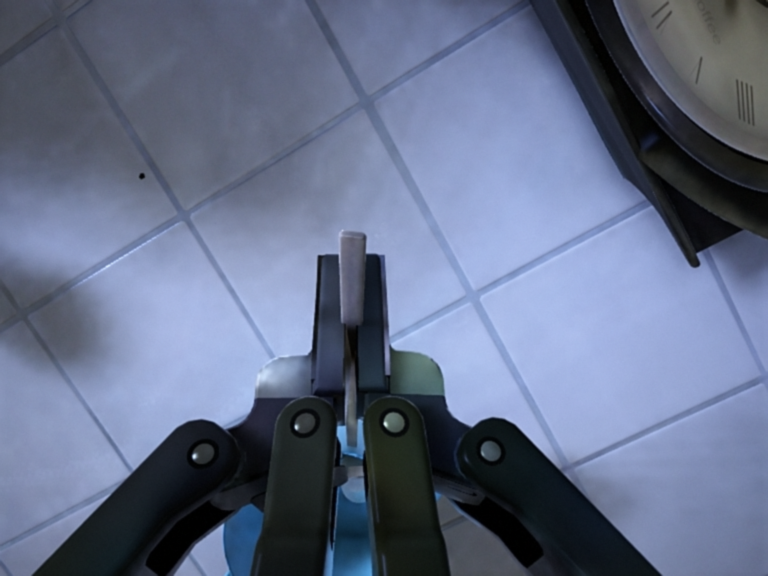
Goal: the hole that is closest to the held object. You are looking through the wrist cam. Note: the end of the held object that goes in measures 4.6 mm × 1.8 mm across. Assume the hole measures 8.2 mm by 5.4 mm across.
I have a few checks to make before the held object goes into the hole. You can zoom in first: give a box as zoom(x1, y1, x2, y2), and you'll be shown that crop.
zoom(310, 390, 410, 490)
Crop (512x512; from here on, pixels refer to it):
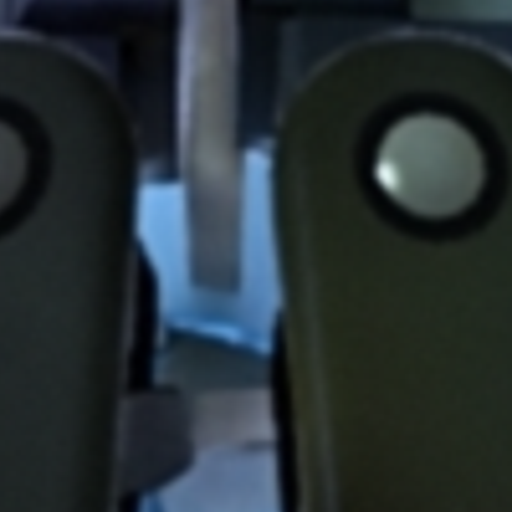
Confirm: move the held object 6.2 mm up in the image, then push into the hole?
No. That move goes the wrong way. Swing the held object's back end 4.2° left and 4.9° up in the image, pivoting on its leading end. Roll it 8.8° counterclockwise, as seen from its back end. Move the held object 6.2 mm down in the image. Then push it straight in.
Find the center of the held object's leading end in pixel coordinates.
[214, 285]
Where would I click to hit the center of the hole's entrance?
[238, 419]
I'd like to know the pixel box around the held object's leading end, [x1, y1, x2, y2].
[188, 275, 240, 295]
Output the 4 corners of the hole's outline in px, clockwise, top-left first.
[194, 392], [281, 388], [283, 446], [195, 450]
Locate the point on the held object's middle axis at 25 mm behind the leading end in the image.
[215, 223]
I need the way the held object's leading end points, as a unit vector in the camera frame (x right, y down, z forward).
[-0.05, 0.46, 0.89]
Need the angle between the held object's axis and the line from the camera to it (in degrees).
11.1°
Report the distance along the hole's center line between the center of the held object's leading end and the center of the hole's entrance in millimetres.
Unclear from nearly end-on: about 0 to 28 mm. A side view would settle it.
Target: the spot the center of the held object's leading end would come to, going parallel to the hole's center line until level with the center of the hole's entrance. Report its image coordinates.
[230, 351]
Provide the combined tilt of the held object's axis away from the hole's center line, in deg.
6.5°
